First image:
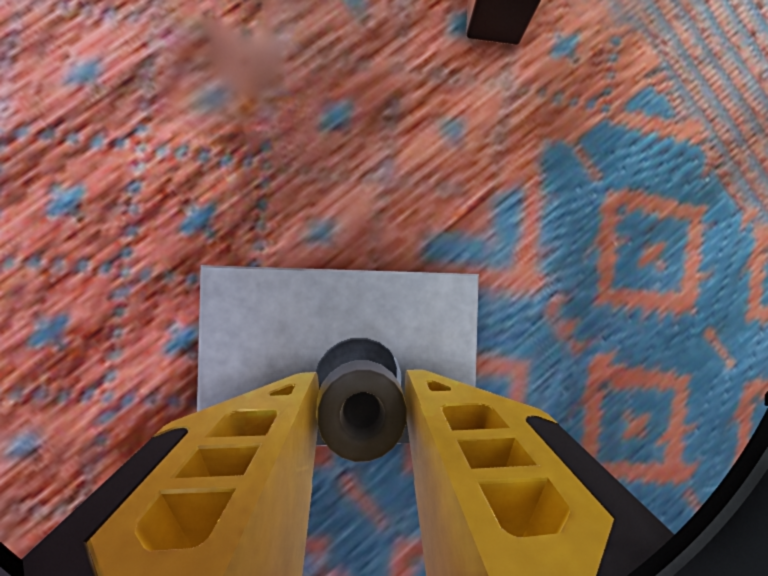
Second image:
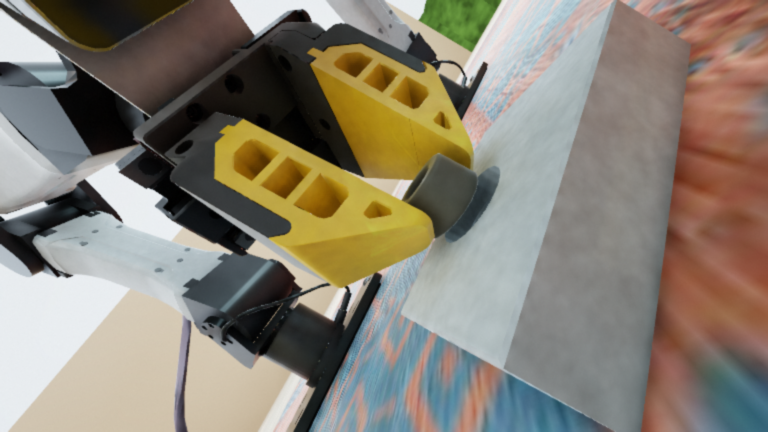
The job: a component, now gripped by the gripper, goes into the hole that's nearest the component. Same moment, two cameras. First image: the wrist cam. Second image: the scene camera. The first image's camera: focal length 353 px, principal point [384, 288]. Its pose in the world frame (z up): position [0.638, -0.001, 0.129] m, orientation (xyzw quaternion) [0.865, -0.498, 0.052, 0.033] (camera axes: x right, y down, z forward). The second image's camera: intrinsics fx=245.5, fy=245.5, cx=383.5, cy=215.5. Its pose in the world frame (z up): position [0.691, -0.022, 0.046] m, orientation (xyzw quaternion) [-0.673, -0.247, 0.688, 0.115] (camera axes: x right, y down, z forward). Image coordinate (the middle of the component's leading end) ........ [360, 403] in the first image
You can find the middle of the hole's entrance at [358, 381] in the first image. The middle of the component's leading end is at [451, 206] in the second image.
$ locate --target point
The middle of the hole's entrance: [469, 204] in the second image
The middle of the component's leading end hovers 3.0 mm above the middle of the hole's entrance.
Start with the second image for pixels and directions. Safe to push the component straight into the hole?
Not yet. Swing the component's back end 3.5° toward the bottom of the picture and 4.2° away from the viewer, pivoting on its leading end. Shift the component 3.4 mm toward the top of the picture and 4.8 mm toward the viewer. Then push it straight in.
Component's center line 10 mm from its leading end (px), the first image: [362, 412]
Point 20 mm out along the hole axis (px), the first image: [362, 403]
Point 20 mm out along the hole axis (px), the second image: [412, 171]
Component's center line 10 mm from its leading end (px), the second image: [426, 190]
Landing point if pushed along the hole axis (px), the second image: [459, 211]
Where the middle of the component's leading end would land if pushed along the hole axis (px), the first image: [360, 400]
